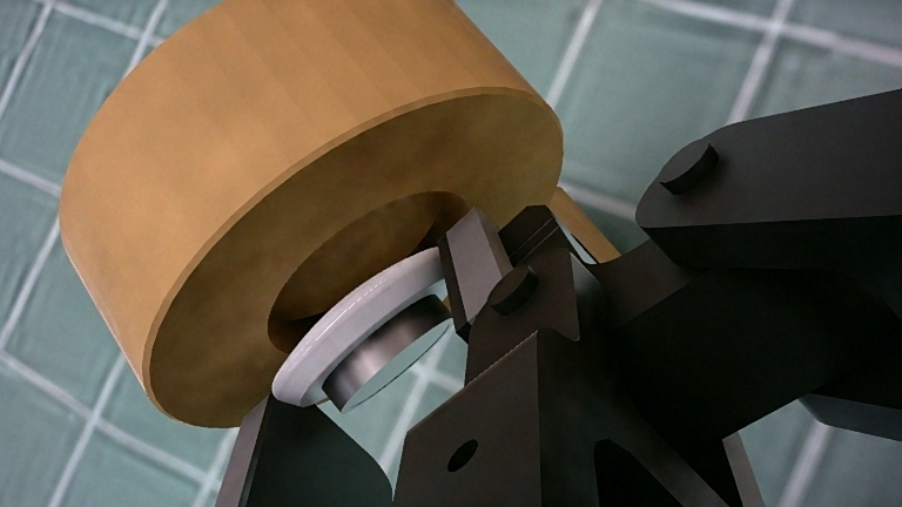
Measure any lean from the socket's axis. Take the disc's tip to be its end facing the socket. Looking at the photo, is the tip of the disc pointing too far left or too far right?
It's pointing too far left.
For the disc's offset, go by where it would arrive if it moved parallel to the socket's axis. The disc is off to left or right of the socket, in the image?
Left
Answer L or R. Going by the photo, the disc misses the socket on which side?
L
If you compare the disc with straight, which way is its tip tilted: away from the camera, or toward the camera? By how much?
Toward the camera, 14 degrees
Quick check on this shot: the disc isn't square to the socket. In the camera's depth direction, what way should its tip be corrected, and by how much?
Away from the camera, 14°
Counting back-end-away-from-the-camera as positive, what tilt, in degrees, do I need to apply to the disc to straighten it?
-14 degrees
